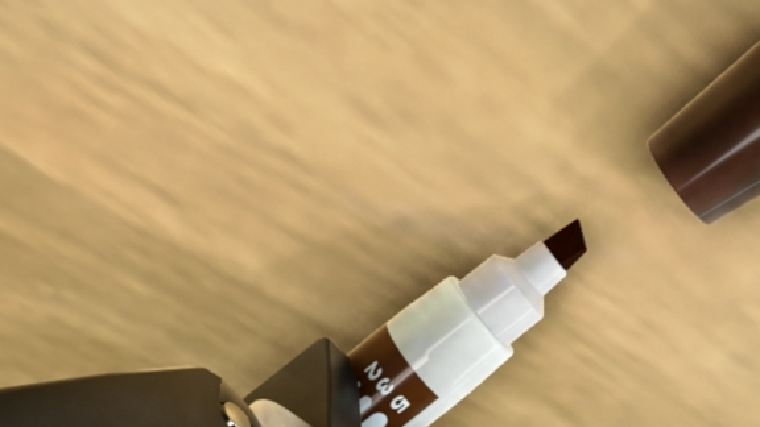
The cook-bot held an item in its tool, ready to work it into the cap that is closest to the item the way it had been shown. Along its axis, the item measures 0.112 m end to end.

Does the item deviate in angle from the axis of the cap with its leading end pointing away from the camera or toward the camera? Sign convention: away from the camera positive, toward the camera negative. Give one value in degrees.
14

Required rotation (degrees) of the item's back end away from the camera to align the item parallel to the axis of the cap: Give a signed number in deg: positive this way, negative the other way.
14

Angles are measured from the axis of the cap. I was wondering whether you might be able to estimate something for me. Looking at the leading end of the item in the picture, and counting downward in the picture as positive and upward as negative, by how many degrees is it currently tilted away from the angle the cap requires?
-3°

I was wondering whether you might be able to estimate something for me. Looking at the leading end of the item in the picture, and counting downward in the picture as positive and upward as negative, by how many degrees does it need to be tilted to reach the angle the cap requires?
+3°

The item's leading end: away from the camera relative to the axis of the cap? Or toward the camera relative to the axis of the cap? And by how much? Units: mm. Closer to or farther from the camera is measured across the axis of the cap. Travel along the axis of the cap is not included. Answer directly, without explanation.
2 mm away

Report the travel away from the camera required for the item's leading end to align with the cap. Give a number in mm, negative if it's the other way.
-2

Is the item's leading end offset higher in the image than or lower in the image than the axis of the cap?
higher
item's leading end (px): (585, 227)
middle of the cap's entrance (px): (678, 182)
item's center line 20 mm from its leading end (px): (483, 309)
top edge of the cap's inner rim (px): (649, 143)
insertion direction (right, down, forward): [0.73, -0.53, -0.42]
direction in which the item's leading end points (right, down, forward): [0.77, -0.61, -0.19]
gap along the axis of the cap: 15 mm
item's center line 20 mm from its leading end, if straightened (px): (485, 300)
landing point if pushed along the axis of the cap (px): (669, 167)
